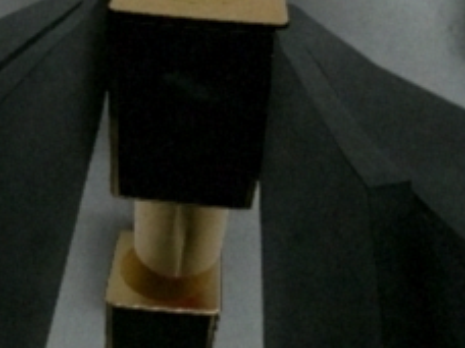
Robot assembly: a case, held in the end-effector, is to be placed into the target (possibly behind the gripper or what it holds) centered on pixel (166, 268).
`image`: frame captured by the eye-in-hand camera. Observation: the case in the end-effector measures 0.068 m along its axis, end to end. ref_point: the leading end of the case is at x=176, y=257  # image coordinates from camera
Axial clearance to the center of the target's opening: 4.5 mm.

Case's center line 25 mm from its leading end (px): x=184, y=181
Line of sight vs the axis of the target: 42.5 degrees
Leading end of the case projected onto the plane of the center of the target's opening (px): x=175, y=270
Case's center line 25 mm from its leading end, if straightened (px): x=185, y=167
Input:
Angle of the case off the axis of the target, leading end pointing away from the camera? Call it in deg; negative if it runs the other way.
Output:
+9.3
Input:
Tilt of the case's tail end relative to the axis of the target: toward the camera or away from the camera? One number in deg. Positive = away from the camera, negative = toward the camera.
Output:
-9.3
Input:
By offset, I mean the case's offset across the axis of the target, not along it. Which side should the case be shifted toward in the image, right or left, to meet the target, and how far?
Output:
Left, 1.9 mm
